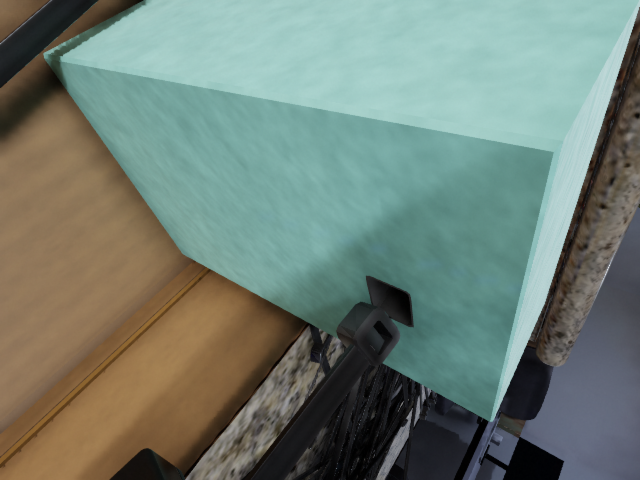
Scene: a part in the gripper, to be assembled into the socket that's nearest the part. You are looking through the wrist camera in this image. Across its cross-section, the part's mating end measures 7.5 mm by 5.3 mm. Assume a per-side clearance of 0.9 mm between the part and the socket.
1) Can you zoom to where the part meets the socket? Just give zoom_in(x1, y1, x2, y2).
zoom_in(240, 130, 590, 480)
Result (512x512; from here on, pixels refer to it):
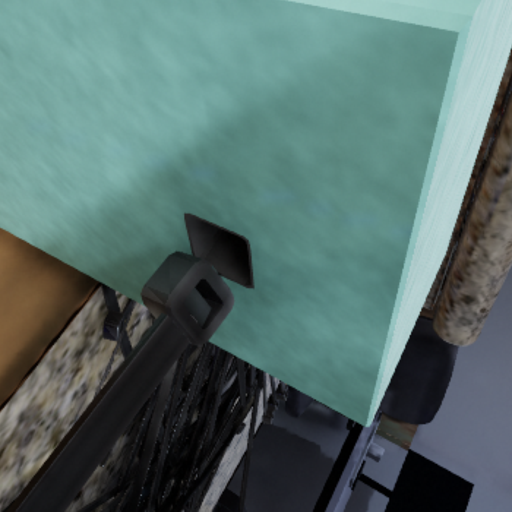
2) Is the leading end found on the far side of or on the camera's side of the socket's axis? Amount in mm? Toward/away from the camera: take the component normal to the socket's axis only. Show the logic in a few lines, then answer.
Leading end at (208, 271), socket at (219, 251)
Gap along the axis ≈ 2.6 mm
Pushed straight in, it lands at (221, 252)
Its miss has a component of 0.0 px away from the camera
Scale that way ≈ 4.1 px/mm
Offset = 0.0 / 4.1 = 0.0 mm
Answer: 0.0 mm
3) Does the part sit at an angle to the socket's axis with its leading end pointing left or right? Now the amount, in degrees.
3 degrees right
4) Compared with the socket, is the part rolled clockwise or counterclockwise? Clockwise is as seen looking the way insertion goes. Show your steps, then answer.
Across its leading end, its midline runs from (191, 247) to (225, 294)
Matched to the socket, that would run from (204, 252) to (212, 288)
So it's rolled about 27° counterclockwise
Answer: Counterclockwise
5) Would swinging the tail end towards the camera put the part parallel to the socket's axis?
Yes
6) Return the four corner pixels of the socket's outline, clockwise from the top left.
(185, 213), (246, 239), (251, 288), (196, 262)
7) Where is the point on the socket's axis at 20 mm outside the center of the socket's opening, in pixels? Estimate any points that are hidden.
(111, 413)
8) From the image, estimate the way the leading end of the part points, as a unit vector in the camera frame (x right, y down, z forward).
[0.63, -0.67, 0.40]
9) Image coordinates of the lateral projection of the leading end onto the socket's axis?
(207, 270)
